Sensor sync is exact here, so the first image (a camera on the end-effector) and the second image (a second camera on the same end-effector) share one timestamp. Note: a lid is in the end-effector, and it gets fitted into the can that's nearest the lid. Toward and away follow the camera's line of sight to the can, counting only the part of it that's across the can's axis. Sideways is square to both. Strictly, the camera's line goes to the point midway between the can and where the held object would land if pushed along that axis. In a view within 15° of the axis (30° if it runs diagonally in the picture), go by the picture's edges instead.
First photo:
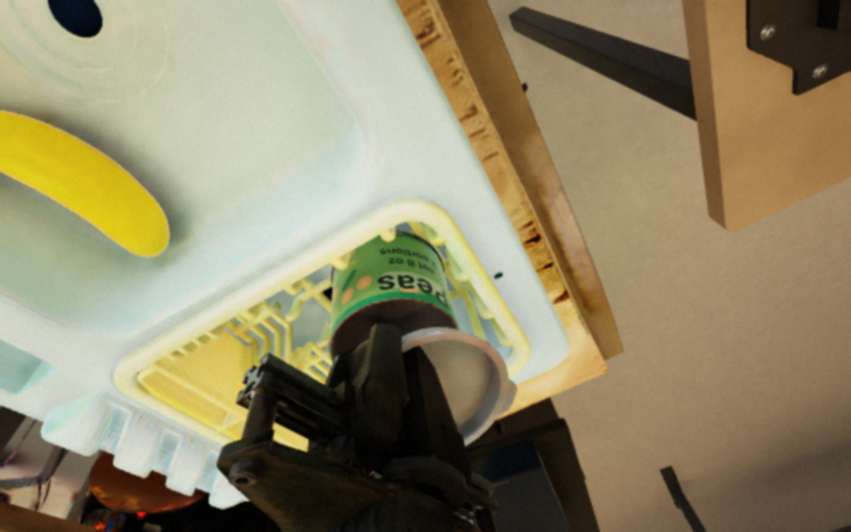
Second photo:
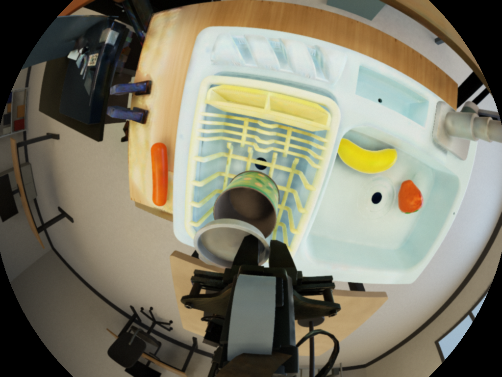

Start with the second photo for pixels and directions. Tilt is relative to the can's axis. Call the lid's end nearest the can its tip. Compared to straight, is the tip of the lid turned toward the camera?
Yes
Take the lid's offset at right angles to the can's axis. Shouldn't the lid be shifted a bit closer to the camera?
Yes
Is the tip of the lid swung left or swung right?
It's swung left.
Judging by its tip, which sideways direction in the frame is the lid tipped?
Left
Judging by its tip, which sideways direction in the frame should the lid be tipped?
Right
